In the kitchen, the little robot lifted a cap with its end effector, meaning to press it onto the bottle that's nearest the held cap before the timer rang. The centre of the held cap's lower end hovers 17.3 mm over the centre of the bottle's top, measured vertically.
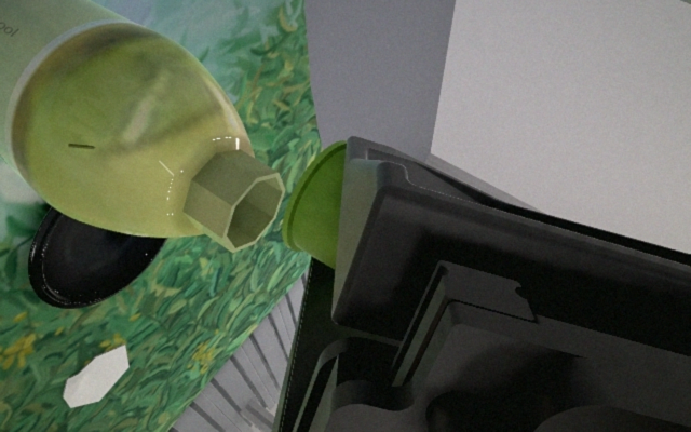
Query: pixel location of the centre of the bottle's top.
[255, 213]
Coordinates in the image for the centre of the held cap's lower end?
[321, 195]
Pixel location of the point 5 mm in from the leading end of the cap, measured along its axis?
[336, 204]
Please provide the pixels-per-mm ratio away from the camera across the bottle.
1.6
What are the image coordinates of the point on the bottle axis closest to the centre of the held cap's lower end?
[302, 243]
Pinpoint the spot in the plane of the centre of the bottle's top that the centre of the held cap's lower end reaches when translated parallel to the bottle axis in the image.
[271, 166]
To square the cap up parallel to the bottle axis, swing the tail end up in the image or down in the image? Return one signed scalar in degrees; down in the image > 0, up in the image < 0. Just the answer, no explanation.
1
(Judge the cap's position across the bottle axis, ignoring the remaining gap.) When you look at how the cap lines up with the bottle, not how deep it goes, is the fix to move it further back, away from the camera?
Yes
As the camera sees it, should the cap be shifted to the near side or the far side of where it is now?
the far side
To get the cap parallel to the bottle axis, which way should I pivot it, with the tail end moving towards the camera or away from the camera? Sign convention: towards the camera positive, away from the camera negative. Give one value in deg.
-1
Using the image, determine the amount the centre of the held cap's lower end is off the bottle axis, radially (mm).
15.3
